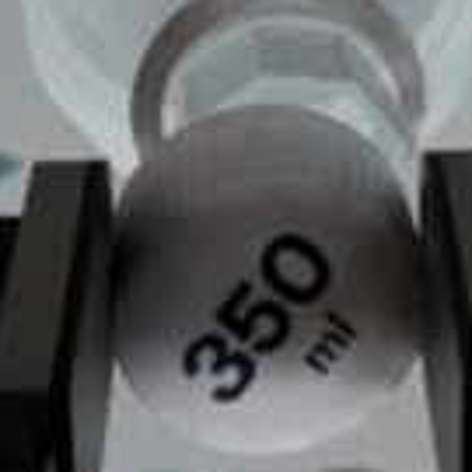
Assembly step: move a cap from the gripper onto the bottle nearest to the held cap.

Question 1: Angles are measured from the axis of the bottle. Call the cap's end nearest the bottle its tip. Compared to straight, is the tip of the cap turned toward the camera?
No

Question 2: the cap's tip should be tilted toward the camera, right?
yes

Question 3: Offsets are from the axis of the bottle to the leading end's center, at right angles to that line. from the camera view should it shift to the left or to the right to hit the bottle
to the right

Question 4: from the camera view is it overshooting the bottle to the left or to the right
to the left

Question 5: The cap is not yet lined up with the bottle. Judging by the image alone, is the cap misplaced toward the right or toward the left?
Toward the left
